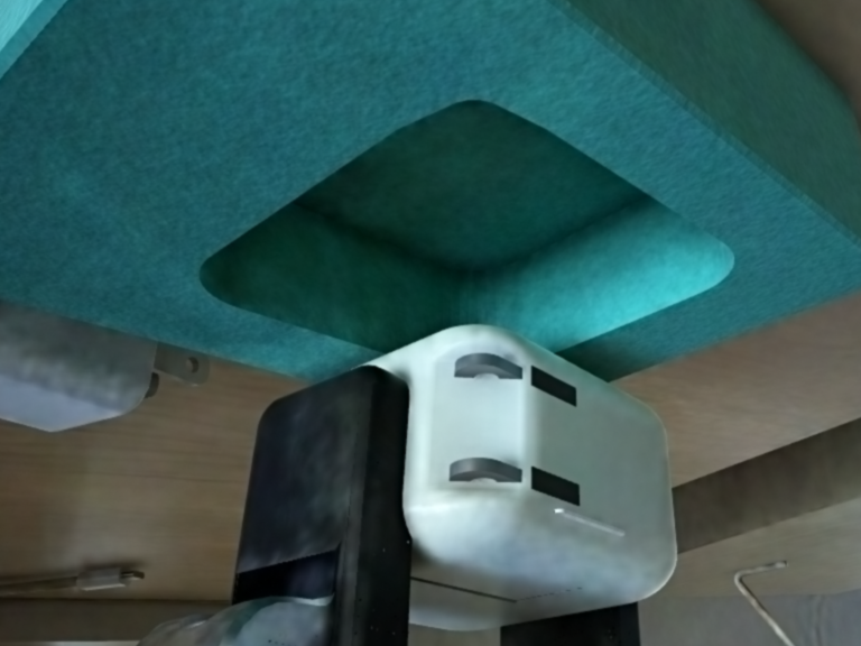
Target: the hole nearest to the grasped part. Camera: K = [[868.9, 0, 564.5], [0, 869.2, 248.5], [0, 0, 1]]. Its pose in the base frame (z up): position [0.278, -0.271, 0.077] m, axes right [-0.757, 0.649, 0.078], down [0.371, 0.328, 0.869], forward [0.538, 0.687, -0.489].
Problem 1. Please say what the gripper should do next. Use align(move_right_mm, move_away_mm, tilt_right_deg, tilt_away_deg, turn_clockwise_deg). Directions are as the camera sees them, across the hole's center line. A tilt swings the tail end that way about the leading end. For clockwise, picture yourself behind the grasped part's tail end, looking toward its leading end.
align(0.8, -33.9, 3, 4, -3)
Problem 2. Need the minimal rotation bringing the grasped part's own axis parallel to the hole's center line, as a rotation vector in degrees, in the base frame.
[-5, 0, 0]
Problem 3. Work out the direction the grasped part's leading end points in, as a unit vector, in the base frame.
[0.00, 0.09, -1.00]
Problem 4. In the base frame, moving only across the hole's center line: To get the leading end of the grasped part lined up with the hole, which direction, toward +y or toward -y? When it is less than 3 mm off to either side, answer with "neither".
-y
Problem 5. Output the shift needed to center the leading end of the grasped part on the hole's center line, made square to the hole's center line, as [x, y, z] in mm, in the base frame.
[-24.5, -23.4, 0.0]
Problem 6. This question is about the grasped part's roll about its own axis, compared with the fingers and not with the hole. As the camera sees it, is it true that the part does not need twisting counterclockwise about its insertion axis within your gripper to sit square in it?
Yes
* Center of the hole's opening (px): [476, 276]
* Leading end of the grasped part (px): [474, 397]
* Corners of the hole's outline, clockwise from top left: [167, 285], [469, 80], [763, 267], [481, 383]
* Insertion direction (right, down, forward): [-0.08, -0.87, 0.49]
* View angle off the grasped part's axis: 66 degrees
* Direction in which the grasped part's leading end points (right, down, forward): [-0.02, -0.84, 0.55]
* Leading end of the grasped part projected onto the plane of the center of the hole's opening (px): [474, 381]
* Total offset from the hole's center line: 33.9 mm
